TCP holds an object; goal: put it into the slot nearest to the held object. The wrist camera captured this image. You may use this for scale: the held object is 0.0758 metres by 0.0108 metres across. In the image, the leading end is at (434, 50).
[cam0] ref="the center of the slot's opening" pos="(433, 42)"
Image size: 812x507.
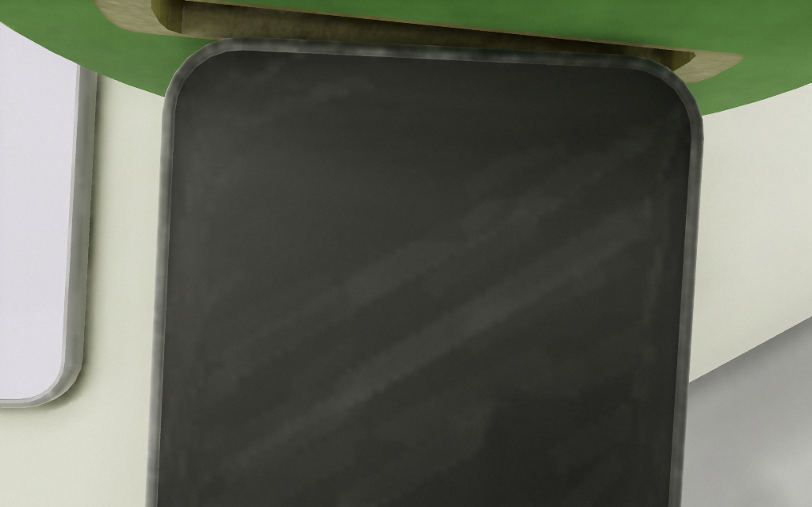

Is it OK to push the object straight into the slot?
No. Swing the object's tail end 4.0 degrees to the near side, pivoting on its leading end. Turn it 9.4 degrees clockwise, as seen from its tail end. Then push it straight in.
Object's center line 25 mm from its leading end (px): (425, 224)
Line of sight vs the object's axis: 73.4 degrees
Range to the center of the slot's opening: 9.7 cm
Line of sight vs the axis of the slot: 68.8 degrees
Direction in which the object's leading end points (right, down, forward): [0.05, -1.00, -0.02]
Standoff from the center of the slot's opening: 1 mm
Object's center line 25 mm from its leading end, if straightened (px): (427, 223)
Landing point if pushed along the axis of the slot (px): (434, 42)
